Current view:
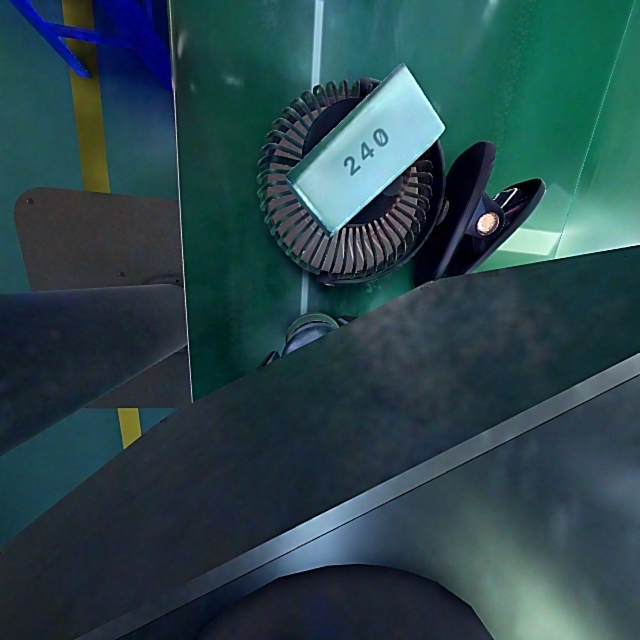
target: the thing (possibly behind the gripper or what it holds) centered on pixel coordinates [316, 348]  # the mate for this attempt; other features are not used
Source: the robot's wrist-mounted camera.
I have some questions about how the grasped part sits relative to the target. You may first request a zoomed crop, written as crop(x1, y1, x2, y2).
crop(260, 290, 380, 410)
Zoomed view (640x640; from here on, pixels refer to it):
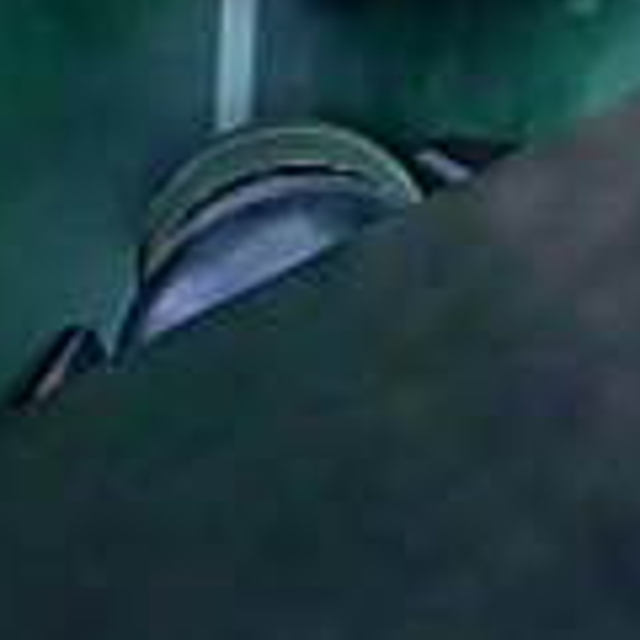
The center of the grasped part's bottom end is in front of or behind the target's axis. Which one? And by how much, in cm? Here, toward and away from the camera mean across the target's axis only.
Behind, 0.13 cm
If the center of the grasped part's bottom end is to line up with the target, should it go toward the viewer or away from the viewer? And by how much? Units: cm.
Toward, 0.13 cm
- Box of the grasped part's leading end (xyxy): [126, 174, 494, 530]
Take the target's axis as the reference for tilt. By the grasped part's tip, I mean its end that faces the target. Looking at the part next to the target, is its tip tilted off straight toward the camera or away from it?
Its tip is tilted off away from the camera.
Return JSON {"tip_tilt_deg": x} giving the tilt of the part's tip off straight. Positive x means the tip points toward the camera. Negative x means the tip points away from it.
{"tip_tilt_deg": -5}
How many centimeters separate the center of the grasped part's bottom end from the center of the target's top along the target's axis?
Hard to tell from this far: probably 0.40 to 2.50 cm. A closer look would settle it.
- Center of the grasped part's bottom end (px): (312, 356)
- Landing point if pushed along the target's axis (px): (303, 317)
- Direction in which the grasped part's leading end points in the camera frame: [-0.06, -0.13, 0.99]
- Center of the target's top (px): (299, 312)
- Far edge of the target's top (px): (329, 453)
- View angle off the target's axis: 21°
